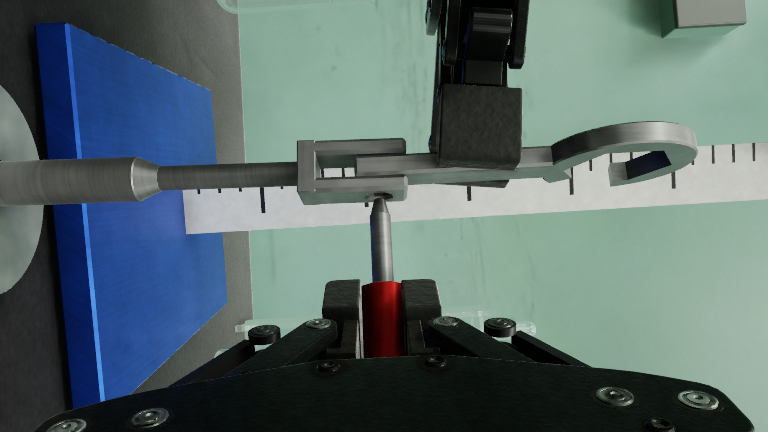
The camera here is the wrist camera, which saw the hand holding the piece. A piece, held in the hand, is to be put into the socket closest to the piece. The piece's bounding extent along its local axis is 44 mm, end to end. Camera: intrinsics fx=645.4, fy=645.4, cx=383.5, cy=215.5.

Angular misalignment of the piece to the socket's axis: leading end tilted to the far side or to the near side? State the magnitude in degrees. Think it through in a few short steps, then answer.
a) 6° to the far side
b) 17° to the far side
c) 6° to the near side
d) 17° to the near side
If it were straight, the piece would be seen about 74° from end-on
It's seen about 68° from end-on
Its back end leans 74 - 68 = 6° to the near side, so its leading end points to the far side
So: a

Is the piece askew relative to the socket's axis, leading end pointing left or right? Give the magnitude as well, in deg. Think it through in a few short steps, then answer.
Leading end at (379, 199)
30 mm back along its center line: (385, 322)
If it were straight, that would be at (383, 324)
The difference has a component of 1.7 px right
At about 4.38 px/mm, that's 1.7 / 4.38 = 0.4 mm
Its back end leans asin(0.4 / 30) = 1° that way, so its leading end points left
So: left, 1°

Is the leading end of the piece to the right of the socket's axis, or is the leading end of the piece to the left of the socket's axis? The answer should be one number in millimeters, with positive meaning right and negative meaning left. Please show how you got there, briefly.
Leading end at (379, 199), socket at (378, 196)
Gap along the axis ≈ 0.7 mm
Pushed straight in, it lands at (379, 196)
Its miss has a component of 0.6 px right
Scale that way ≈ 4.13 px/mm
Offset = 0.6 / 4.13 = 0.1 mm
So: 0.1

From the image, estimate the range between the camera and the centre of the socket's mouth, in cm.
15.6 cm

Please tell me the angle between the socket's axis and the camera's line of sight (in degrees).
74°

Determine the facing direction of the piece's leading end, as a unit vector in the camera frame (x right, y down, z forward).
[-0.04, -0.94, 0.35]

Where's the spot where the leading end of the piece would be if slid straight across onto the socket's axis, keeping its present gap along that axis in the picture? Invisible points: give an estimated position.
(378, 199)
